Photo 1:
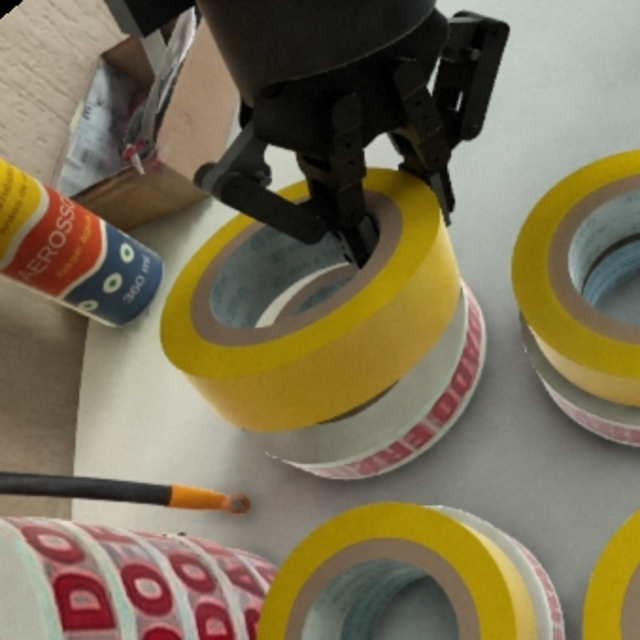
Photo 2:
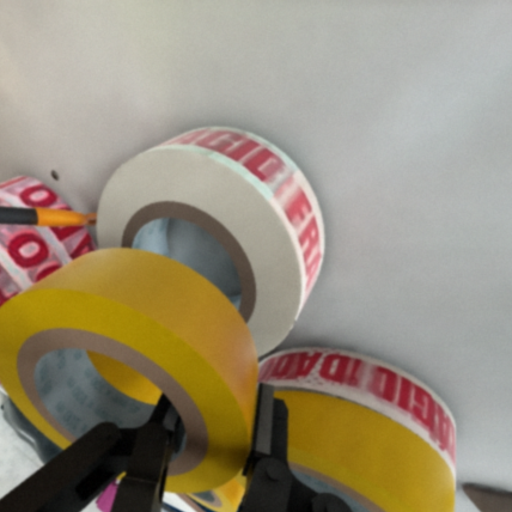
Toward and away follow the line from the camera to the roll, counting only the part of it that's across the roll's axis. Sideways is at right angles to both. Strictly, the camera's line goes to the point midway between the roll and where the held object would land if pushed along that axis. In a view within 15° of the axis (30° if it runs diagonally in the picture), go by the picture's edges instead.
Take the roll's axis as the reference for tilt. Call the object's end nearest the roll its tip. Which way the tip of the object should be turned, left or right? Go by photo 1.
It should be turned to the right.
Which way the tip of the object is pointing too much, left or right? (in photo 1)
It points too much to the left.
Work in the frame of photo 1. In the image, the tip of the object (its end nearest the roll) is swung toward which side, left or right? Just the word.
left
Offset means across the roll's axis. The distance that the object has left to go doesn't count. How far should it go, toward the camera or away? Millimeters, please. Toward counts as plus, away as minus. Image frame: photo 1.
-20.3 mm
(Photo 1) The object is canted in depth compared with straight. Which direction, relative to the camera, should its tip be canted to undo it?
Away from the camera
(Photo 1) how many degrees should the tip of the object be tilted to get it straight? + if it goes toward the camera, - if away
-11°
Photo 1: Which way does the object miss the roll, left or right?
right
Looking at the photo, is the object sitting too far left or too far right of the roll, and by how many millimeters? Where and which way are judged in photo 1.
Too far right, 3.7 mm
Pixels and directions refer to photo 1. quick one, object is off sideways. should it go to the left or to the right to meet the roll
to the left
